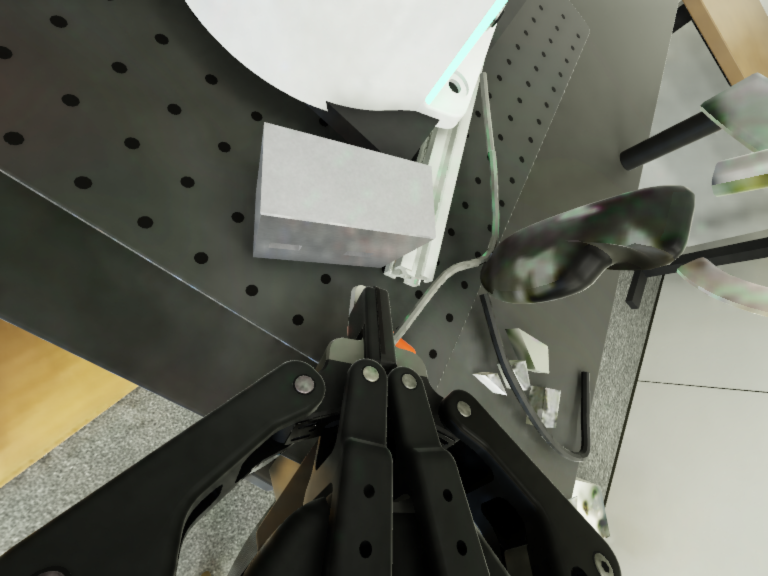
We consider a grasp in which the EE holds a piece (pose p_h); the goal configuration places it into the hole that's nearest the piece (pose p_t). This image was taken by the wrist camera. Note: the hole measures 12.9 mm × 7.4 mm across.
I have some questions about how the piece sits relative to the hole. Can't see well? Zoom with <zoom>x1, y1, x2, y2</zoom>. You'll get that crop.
<zoom>300, 220, 400, 320</zoom>
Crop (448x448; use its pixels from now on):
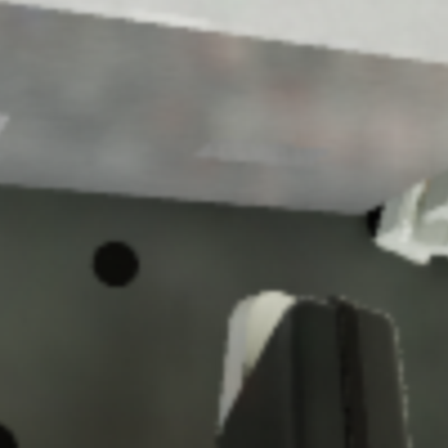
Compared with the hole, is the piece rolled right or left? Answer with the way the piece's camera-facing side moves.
Right
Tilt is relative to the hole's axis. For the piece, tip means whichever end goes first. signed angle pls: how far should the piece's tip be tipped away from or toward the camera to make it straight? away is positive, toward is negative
-9°
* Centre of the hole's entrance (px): [262, 153]
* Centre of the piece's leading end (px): [274, 296]
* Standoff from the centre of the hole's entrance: 15.6 mm
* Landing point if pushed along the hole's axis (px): [272, 151]
